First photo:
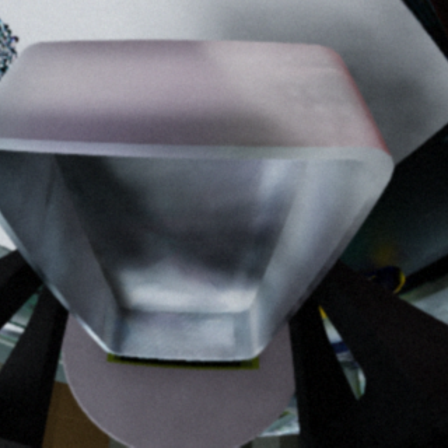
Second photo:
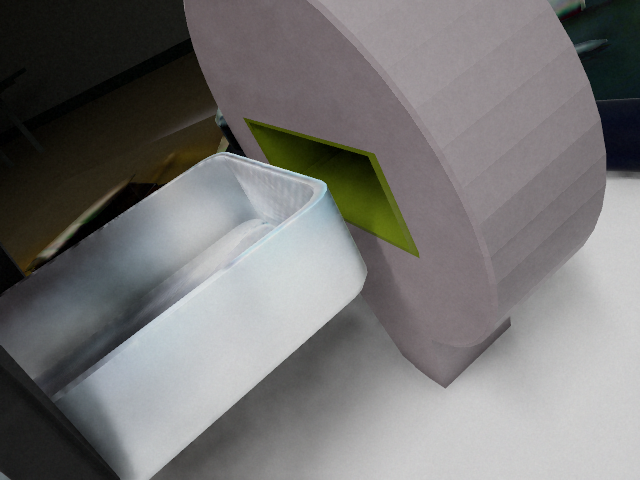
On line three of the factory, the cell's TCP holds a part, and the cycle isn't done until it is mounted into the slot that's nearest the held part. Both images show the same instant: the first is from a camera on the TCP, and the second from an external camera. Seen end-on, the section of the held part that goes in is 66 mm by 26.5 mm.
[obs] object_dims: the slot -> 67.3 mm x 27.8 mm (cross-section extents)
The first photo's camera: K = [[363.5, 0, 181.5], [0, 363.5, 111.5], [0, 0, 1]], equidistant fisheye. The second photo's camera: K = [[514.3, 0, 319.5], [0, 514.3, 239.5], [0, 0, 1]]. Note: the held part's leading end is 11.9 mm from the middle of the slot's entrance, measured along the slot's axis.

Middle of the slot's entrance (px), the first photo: (184, 340)
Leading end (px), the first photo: (182, 333)
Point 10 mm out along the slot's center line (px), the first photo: (186, 335)
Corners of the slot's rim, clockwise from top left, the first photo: (120, 310), (250, 317), (252, 366), (113, 359)
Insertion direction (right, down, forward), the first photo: [-0.05, 0.78, 0.62]
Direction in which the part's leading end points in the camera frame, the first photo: [0.01, 0.76, 0.65]
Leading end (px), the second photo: (288, 203)
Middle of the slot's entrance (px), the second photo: (318, 177)
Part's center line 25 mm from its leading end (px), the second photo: (215, 259)
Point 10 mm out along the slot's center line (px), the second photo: (291, 198)
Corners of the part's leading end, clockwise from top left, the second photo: (222, 150), (331, 183), (374, 272), (261, 216)
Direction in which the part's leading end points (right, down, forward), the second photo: [0.74, -0.60, 0.31]
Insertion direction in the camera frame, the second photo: [0.76, -0.61, 0.24]
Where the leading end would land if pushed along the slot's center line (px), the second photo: (321, 178)
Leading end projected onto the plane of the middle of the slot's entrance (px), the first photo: (180, 340)
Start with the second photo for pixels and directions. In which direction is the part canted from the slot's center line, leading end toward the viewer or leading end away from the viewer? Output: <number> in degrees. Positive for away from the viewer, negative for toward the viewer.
4
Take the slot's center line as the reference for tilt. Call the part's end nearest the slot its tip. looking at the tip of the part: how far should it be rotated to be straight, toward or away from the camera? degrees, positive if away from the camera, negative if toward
-4°
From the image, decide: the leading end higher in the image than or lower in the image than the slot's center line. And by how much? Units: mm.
Lower, 0.9 mm
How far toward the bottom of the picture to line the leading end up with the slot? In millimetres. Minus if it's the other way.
-0.9
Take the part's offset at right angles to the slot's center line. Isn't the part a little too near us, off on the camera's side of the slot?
Yes
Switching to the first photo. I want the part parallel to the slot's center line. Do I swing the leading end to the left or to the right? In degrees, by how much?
Left, 3°
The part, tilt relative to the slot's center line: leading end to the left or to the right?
Right
